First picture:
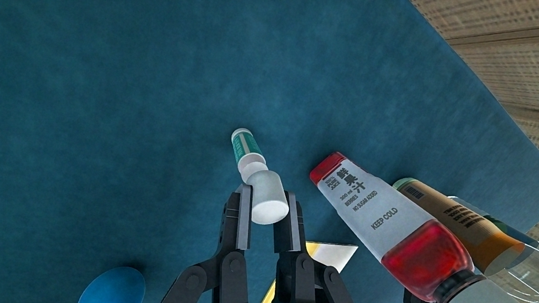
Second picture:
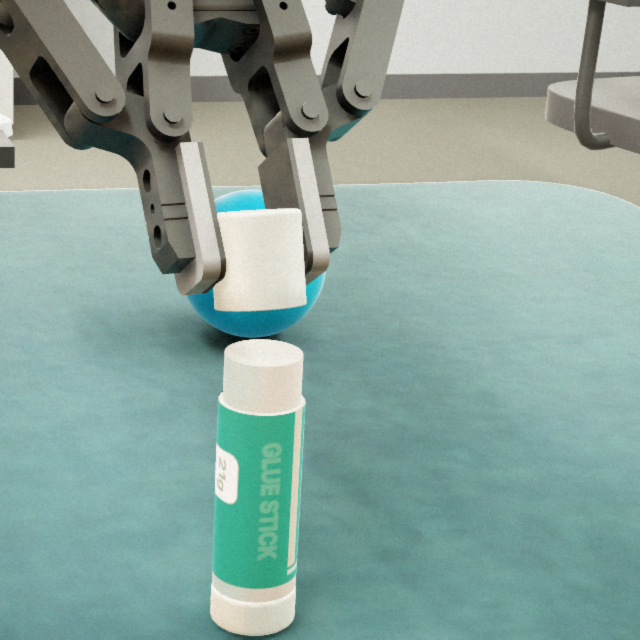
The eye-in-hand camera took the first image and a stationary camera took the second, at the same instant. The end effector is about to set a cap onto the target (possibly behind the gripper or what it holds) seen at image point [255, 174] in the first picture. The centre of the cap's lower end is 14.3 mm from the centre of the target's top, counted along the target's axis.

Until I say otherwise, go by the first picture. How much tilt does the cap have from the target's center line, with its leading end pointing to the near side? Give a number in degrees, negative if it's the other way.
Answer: +12

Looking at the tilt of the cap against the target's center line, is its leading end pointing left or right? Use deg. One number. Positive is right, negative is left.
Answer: +8
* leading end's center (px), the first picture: [263, 182]
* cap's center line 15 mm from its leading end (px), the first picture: [266, 199]
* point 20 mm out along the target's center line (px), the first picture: [260, 188]
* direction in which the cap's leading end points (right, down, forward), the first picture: [-0.17, -0.62, 0.77]
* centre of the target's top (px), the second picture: [264, 351]
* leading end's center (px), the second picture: [260, 306]
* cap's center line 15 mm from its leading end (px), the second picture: [257, 251]
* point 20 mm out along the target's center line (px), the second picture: [267, 283]
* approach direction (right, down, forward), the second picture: [-0.06, 0.94, 0.32]
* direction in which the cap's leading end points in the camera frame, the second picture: [0.06, 0.99, 0.10]
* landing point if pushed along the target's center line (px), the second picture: [258, 355]
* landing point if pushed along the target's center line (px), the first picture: [259, 172]
